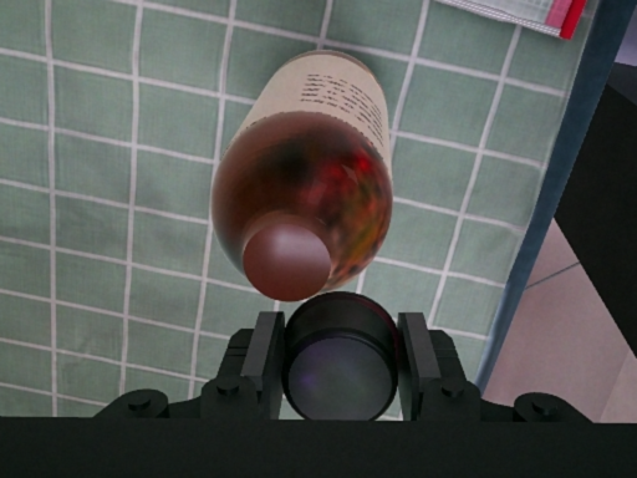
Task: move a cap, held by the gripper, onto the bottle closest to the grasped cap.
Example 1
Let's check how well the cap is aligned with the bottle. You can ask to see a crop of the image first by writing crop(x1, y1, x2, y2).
crop(180, 168, 490, 478)
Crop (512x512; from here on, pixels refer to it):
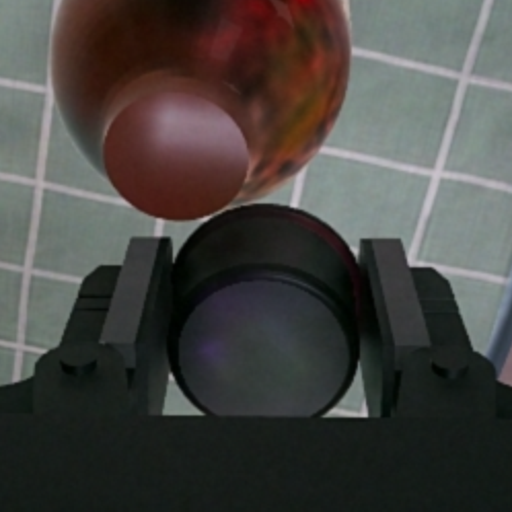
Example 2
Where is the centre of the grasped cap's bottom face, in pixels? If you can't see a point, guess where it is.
[265, 291]
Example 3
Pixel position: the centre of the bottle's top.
[175, 158]
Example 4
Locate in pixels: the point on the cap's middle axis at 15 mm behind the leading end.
[263, 335]
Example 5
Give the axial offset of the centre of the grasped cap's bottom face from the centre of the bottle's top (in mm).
13.9
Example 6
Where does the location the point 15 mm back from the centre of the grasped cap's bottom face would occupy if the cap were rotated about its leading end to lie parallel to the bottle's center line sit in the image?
[261, 345]
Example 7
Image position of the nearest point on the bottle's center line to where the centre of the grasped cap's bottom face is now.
[165, 198]
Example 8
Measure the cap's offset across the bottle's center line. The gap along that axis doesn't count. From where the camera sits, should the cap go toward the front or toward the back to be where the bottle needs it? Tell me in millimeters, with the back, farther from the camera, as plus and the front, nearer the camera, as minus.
-15.4 mm
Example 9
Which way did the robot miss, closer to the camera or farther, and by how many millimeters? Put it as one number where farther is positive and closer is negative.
+15.4 mm
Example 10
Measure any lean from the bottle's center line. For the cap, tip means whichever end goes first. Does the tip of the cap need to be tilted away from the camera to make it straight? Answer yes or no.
no
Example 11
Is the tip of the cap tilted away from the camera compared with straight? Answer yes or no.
yes
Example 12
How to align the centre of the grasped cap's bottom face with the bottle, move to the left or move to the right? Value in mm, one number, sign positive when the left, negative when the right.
+19.3
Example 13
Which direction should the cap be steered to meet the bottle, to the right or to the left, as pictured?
It should be steered to the left.
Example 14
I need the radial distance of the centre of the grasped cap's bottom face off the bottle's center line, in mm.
24.7
